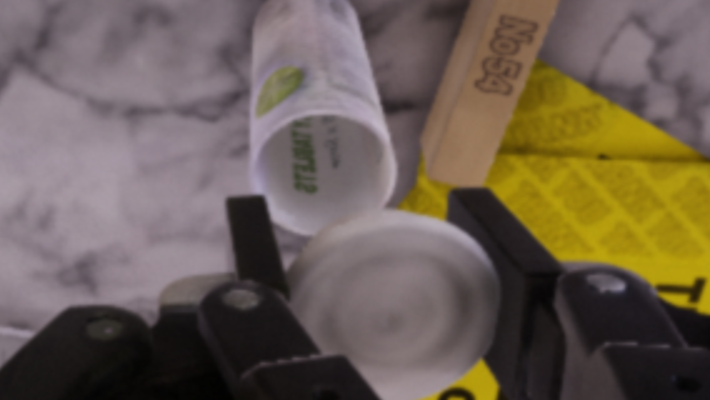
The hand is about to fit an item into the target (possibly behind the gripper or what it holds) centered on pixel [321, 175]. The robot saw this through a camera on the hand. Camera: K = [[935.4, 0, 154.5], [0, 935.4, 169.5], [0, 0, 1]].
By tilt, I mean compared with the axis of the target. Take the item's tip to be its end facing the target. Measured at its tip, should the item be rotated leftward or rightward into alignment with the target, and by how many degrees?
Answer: Rightward, 7°
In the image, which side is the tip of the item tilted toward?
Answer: Left
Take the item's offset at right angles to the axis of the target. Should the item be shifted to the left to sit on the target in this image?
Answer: Yes
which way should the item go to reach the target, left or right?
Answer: left
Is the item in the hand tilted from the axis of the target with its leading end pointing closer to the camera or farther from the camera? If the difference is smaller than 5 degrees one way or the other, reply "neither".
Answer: neither
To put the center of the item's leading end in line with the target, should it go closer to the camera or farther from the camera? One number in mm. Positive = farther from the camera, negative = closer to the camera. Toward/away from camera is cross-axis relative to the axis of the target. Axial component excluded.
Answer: 2.4
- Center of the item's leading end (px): (373, 281)
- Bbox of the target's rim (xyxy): [253, 114, 390, 232]
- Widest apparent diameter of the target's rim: 138 px
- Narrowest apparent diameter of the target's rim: 117 px
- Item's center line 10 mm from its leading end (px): (387, 317)
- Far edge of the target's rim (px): (330, 232)
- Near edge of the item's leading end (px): (364, 210)
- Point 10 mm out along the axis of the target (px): (324, 200)
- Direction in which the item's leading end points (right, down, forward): [-0.01, -0.45, 0.89]
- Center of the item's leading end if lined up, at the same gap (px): (335, 297)
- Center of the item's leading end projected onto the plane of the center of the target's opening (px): (352, 160)
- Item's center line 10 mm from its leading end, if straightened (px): (380, 319)
